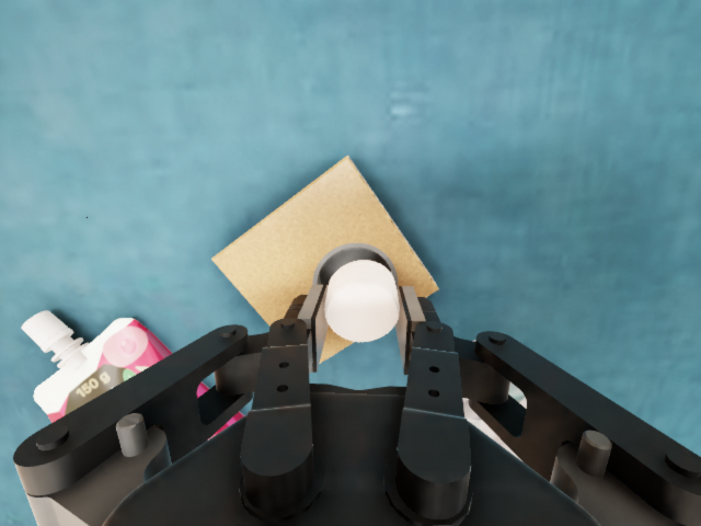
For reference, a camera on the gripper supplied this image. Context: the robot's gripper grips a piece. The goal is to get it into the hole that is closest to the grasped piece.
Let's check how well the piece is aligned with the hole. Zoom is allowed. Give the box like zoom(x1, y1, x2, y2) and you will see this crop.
zoom(250, 180, 440, 370)
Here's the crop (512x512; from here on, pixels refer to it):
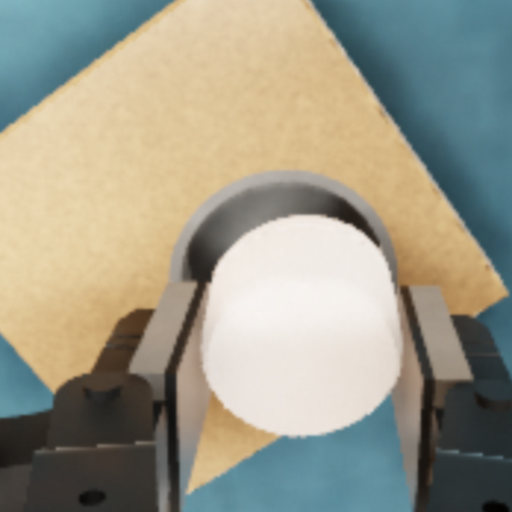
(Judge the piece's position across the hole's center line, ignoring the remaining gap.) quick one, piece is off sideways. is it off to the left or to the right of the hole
to the right
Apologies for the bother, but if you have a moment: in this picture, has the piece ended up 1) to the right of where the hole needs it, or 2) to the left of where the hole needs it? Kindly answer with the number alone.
1
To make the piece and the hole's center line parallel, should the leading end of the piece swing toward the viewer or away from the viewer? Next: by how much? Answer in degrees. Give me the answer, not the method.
10° away
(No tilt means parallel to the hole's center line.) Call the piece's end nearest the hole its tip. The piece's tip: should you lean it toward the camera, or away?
away
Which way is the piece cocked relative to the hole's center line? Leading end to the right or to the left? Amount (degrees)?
1° right
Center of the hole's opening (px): [283, 279]
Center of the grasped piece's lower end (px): [301, 293]
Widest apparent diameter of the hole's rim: 205 px
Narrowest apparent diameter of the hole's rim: 190 px
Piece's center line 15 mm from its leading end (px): [300, 343]
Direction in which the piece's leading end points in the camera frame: [0.04, -0.47, 0.88]
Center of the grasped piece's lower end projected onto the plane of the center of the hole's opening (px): [301, 281]
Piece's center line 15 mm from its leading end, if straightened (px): [301, 328]
